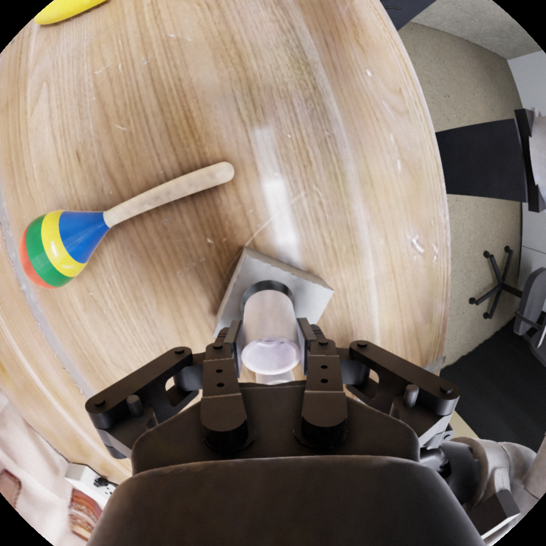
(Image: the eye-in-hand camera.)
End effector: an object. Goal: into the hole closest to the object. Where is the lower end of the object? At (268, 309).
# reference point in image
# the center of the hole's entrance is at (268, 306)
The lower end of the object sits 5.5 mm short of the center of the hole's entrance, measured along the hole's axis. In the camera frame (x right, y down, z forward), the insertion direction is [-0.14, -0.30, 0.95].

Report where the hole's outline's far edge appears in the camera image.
(274, 328)
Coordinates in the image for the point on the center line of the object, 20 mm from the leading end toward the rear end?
(269, 329)
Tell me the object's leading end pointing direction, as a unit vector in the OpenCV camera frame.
[-0.05, -0.50, 0.87]
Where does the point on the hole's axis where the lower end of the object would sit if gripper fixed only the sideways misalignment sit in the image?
(269, 309)
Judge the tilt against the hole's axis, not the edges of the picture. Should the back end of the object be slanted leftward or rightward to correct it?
It should be slanted rightward.
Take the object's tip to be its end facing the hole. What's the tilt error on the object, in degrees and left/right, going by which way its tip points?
8° right
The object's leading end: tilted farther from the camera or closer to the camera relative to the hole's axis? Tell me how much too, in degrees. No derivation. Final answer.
11° closer
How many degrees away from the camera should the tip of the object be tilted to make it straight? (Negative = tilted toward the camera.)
11°
